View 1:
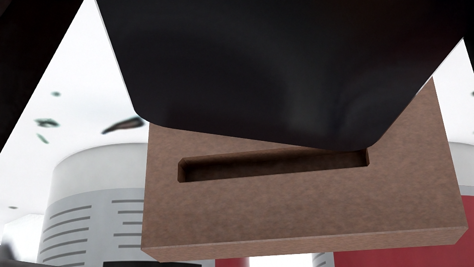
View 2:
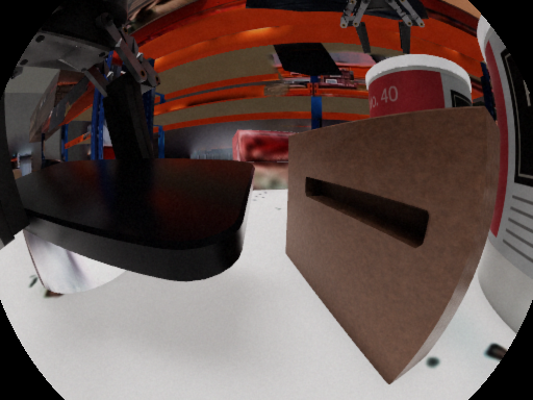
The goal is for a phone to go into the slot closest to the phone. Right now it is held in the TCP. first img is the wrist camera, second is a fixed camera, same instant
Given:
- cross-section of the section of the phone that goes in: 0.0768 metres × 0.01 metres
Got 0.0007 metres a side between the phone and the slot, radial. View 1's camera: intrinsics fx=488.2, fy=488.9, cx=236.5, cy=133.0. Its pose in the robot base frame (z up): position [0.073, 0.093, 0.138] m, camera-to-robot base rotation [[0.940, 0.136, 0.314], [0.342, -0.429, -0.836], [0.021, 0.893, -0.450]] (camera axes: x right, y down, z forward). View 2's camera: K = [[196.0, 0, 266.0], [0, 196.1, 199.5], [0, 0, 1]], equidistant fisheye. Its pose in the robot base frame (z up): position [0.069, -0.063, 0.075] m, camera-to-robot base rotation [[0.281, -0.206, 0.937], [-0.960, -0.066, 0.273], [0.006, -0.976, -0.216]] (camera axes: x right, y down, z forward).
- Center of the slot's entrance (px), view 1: [270, 161]
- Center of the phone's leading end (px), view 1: [252, 127]
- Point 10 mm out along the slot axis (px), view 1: [266, 152]
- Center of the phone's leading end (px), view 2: [251, 195]
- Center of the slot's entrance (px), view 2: [345, 200]
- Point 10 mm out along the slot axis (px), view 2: [325, 201]
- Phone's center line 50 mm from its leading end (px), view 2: [126, 187]
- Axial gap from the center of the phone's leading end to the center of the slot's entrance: 39.1 mm
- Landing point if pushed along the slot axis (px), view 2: [347, 191]
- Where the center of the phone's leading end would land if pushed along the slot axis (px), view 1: [267, 171]
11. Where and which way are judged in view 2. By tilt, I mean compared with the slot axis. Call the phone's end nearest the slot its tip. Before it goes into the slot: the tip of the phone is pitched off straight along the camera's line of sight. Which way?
Toward the lens
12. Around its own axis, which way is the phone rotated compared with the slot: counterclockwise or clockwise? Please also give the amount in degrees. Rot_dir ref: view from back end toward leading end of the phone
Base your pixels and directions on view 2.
Clockwise, 9°
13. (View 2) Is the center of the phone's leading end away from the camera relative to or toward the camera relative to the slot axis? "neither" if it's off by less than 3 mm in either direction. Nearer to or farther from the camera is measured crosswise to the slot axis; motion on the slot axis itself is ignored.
neither
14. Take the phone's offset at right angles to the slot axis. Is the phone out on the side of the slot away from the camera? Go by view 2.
No
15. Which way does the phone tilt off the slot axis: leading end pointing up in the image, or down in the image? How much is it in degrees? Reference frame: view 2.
Down, 7°
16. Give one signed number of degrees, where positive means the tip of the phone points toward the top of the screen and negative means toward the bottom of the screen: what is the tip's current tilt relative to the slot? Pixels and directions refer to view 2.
-7
